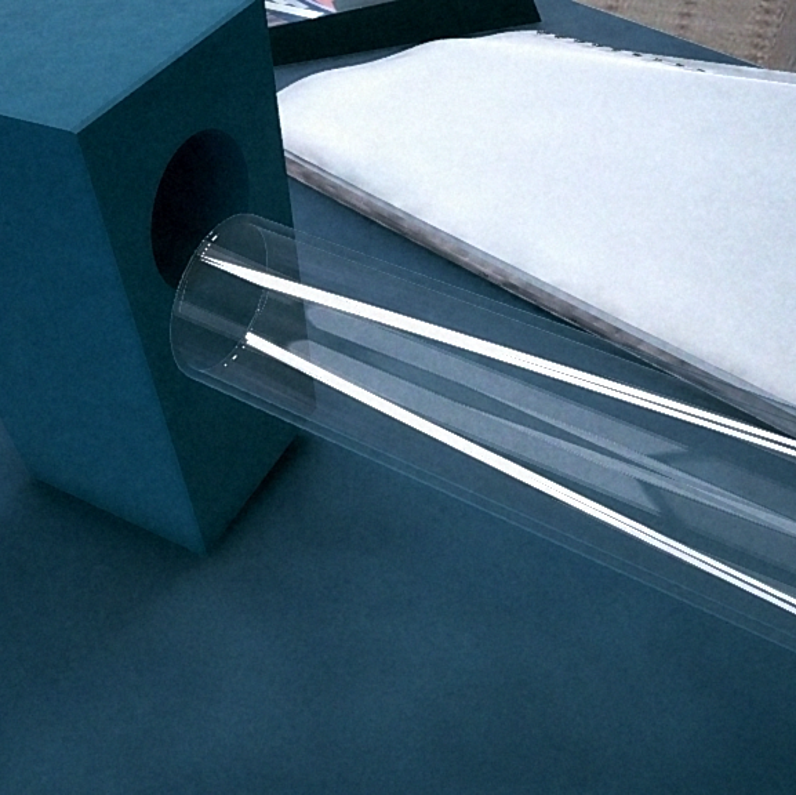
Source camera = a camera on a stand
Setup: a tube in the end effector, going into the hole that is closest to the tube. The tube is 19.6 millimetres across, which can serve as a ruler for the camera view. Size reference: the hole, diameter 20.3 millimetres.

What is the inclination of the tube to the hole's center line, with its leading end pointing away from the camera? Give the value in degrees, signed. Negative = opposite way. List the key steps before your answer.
If it were straight, the tube would be seen about 59° from end-on
It's seen about 61° from end-on
Its rear end leans 61 - 59 = 2° away from the camera, so its leading end points toward the camera
Answer: -2
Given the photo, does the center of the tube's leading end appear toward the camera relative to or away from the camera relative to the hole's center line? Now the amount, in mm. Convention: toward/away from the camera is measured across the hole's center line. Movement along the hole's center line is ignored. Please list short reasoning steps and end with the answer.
Leading end at (222,296), hole at (203,213)
Gap along the axis ≈ 9.8 mm
Pushed straight in, it lands at (154,275)
Its miss has a component of 32.0 px toward the camera
Scale that way ≈ 4.83 px/mm
Offset = 32.0 / 4.83 = 6.6 mm
Answer: toward, 6.6 mm
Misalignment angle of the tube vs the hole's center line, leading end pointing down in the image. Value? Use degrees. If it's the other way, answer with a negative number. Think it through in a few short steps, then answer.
Leading end at (222,296)
50 mm back along its center line: (666,476)
If it were straight, that would be at (680,438)
The difference has a component of 42.0 px down in the image
At about 11.03 px/mm, that's 42.0 / 11.03 = 3.8 mm
Its rear end leans asin(3.8 / 50) = 4° that way, so its leading end points up in the image
Answer: -4
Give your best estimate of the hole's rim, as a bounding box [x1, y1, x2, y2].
[151, 128, 249, 292]
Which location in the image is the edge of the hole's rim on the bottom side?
(182,292)
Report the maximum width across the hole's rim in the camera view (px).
167 px
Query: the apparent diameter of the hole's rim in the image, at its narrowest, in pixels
93 px
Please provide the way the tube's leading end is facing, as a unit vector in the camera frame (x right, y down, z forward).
[-0.85, -0.37, 0.37]
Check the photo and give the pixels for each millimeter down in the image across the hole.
8.2
